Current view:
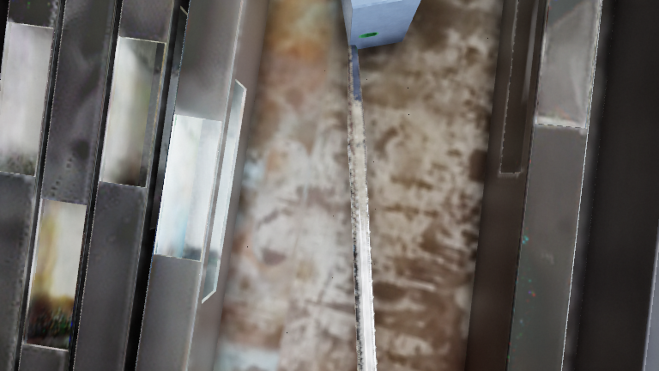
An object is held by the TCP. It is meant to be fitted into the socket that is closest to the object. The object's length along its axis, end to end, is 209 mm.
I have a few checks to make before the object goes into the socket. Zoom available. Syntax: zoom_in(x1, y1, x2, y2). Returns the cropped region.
zoom_in(310, 0, 410, 100)
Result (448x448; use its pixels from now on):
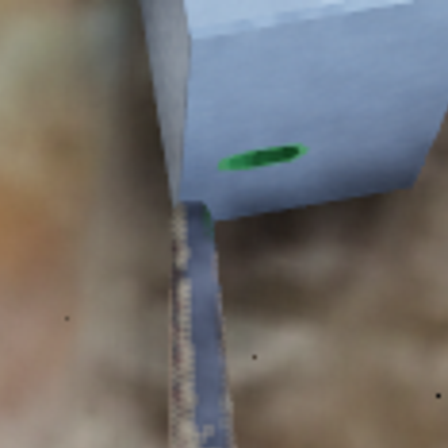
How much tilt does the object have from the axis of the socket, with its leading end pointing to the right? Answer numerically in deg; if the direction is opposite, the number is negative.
5
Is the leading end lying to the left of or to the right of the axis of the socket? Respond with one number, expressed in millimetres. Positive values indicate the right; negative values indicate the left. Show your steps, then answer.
Leading end at [191, 204], socket at [263, 157]
Gap along the axis ≈ 2.3 mm
Pushed straight in, it lands at [187, 179]
Its miss has a component of 78.9 px to the left
Scale that way ≈ 11.28 px/mm
Offset = 78.9 / 11.28 = 7.0 mm
Answer: -7.0
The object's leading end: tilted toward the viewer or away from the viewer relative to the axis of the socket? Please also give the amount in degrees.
21° away
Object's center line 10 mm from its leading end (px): [195, 298]
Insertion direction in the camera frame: [-0.16, -0.99, -0.01]
